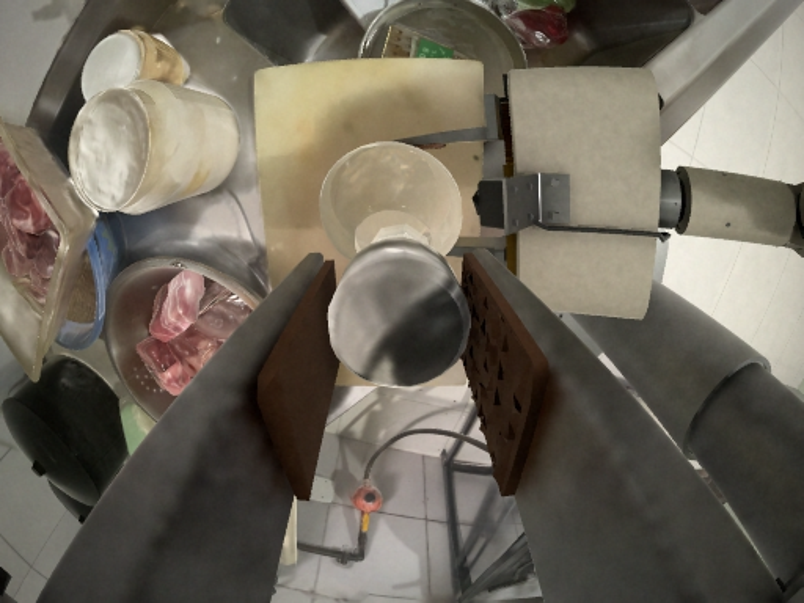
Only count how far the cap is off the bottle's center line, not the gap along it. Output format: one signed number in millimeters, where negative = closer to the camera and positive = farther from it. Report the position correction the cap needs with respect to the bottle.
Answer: 3.4
